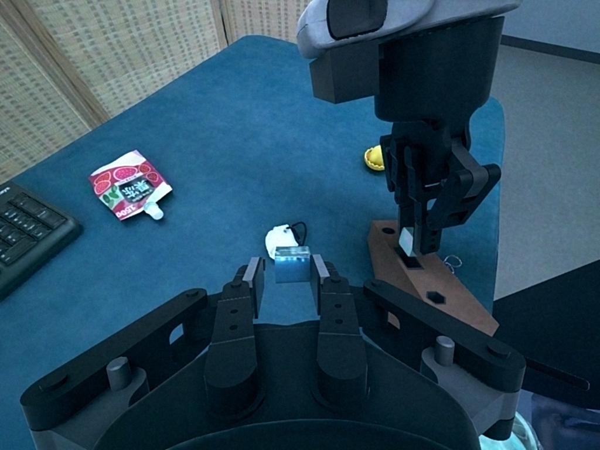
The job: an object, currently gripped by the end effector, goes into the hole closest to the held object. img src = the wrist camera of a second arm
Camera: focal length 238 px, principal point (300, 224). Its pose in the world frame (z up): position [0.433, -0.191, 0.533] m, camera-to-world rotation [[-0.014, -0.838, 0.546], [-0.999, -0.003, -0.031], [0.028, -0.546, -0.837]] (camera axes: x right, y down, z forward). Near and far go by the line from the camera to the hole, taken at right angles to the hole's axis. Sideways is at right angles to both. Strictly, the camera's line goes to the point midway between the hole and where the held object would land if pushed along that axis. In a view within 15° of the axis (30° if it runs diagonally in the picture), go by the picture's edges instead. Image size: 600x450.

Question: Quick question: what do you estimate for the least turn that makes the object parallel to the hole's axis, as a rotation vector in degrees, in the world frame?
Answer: [0, 2, 0]

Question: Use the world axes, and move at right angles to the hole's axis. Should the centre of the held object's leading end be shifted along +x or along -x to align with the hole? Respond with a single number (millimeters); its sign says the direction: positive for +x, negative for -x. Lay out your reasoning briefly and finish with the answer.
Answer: Move right ≈ 1.8 mm, along [-0.45, -0.86, 0.25]
Move to the far side ≈ -9.6 mm, along [0.76, -0.51, -0.39]
x: 1.8 × -0.45 + -9.6 × 0.76 = -8.1 mm
So: -8.1

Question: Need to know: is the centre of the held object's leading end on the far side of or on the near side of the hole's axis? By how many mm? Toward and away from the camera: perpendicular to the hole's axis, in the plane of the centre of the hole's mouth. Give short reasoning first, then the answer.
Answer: Leading end at (407, 249), hole at (407, 257)
Gap along the axis ≈ 3.6 mm
Pushed straight in, it lands at (407, 252)
Its miss has a component of 5.0 px to the far side
Scale that way ≈ 0.52 px/mm
Offset = 5.0 / 0.52 = 9.6 mm
So: Far side, 9.6 mm

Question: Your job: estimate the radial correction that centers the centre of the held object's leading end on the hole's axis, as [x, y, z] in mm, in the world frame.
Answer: [-8.2, 3.4, 4.2]

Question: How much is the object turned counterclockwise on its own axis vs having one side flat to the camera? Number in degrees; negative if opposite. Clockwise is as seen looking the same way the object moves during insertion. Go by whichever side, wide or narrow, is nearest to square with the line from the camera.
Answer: 33

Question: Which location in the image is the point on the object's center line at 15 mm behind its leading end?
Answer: (411, 237)

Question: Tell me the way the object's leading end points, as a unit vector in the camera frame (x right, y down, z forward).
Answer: [0.00, 0.86, 0.52]

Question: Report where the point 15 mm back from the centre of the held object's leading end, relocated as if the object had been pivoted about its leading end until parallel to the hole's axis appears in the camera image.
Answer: (411, 237)
